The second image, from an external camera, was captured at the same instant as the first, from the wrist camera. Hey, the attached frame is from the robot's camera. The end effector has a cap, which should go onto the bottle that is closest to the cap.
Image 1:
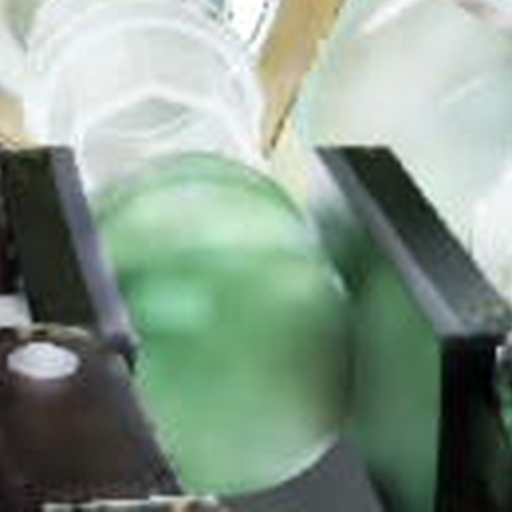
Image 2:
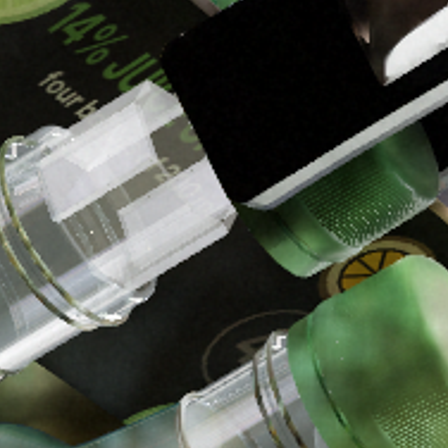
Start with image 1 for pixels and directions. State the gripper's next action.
Tilt the cap's rear end 3.8 deg left, pivoting on its leading end. Shift the cap 7.1 mm to the near side. Then slide it straight on.
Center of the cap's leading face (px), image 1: (183, 269)
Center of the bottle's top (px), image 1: (159, 178)
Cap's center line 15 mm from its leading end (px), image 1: (215, 352)
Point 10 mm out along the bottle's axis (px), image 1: (170, 227)
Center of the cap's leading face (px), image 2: (254, 186)
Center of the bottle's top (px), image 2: (187, 156)
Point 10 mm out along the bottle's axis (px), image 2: (255, 114)
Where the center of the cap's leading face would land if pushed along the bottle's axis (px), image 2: (218, 208)
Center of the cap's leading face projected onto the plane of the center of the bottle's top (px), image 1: (177, 242)
